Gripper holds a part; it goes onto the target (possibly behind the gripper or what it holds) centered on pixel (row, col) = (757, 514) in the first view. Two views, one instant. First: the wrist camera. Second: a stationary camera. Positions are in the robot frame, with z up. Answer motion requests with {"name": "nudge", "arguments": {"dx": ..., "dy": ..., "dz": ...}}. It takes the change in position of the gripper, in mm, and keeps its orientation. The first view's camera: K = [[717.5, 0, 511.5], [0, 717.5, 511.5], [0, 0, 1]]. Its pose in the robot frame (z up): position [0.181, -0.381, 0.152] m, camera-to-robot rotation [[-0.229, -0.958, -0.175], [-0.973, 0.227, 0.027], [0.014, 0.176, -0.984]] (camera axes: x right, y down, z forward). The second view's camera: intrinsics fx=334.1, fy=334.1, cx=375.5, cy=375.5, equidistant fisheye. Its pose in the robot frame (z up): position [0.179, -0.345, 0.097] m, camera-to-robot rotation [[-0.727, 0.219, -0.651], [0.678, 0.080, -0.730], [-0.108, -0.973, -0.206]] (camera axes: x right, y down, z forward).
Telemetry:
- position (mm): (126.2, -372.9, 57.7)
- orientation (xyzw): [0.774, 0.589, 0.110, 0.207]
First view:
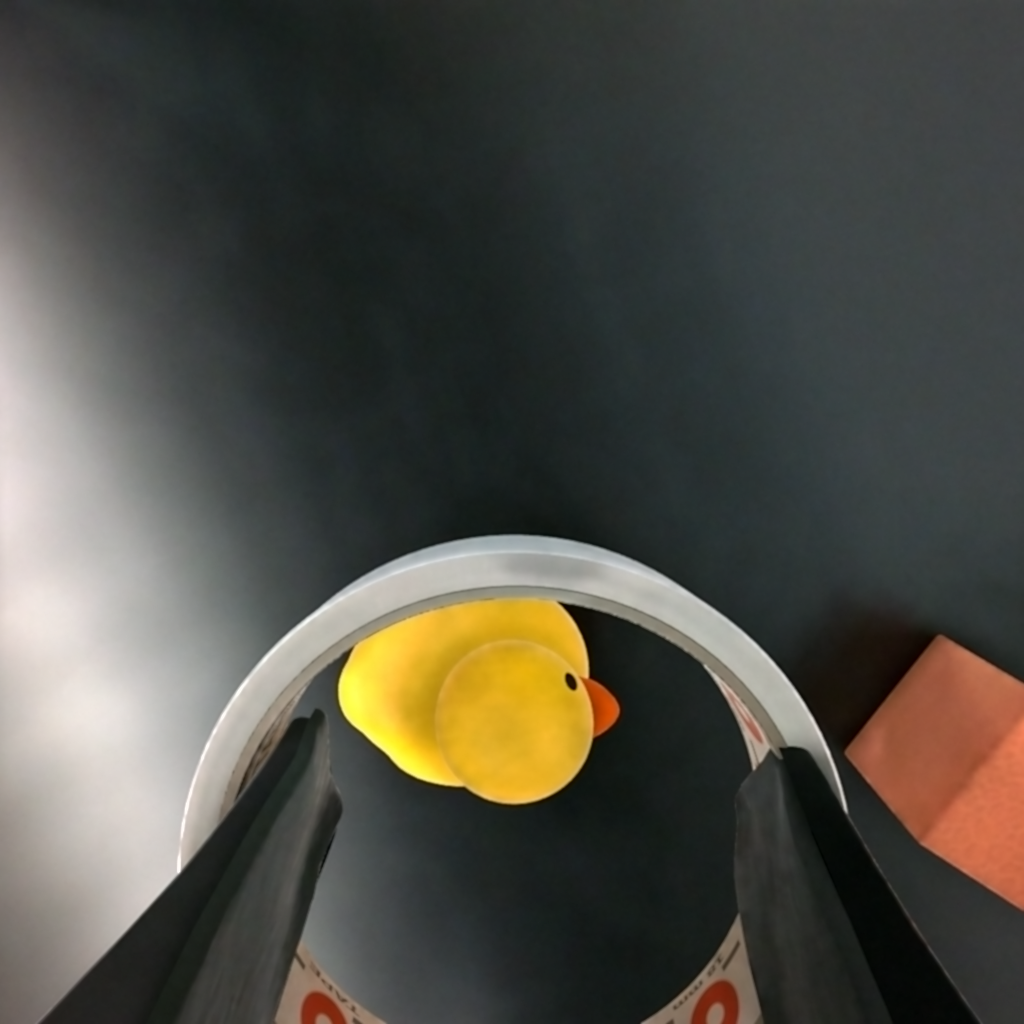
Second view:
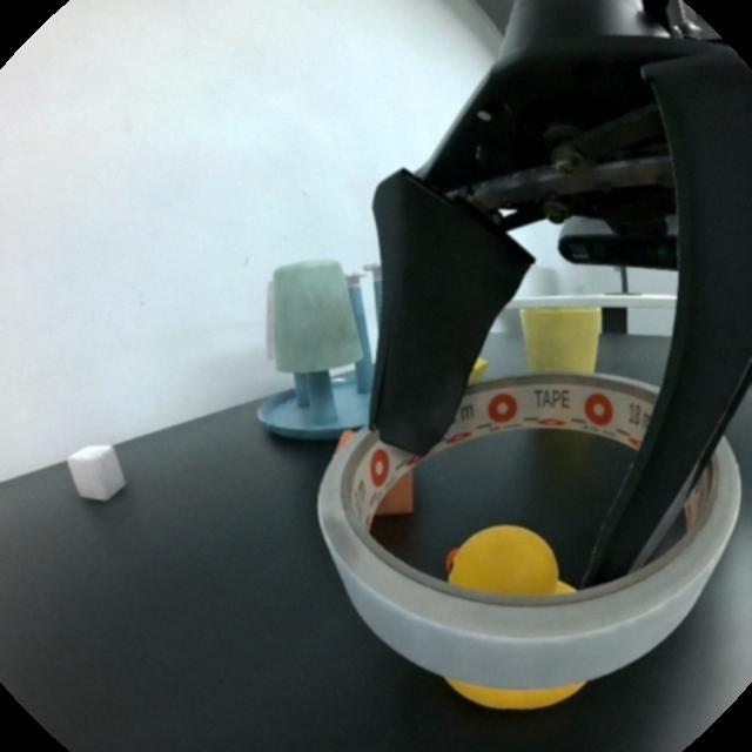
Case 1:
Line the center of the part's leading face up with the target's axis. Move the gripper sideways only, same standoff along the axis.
{"name": "nudge", "arguments": {"dx": 6.9, "dy": -1.5, "dz": 0.0}}
